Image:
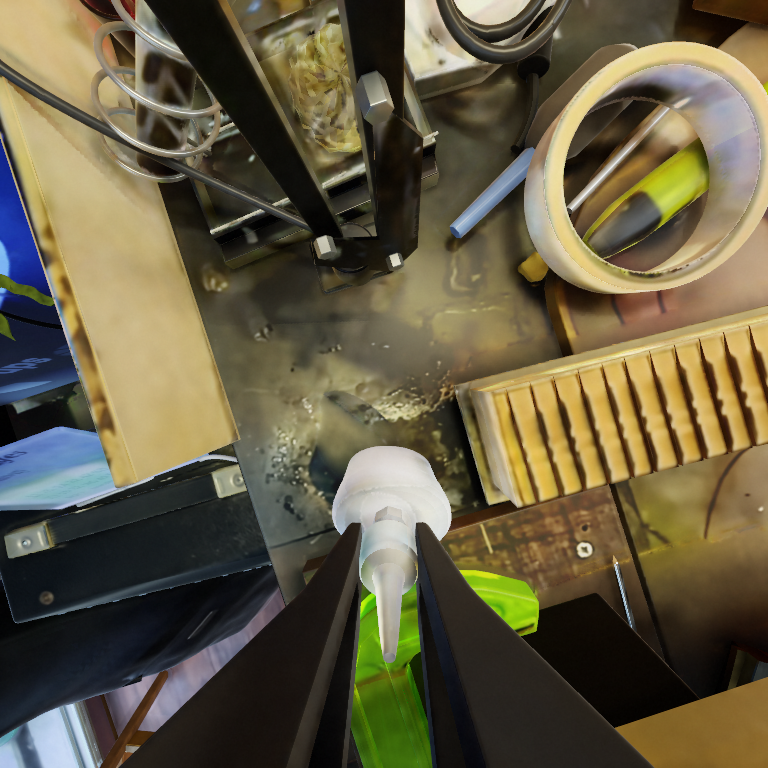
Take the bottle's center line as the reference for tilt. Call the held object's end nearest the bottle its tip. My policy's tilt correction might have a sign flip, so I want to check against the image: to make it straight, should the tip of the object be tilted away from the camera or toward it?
The tip should be tilted away from the camera.
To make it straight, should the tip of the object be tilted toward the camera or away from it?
The tip should be tilted 9.9° away from the camera.
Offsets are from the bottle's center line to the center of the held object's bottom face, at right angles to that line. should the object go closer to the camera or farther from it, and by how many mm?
farther from the camera, 2.7 mm
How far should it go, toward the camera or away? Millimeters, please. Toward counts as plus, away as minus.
-2.7 mm
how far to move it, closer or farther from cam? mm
farther, 2.7 mm
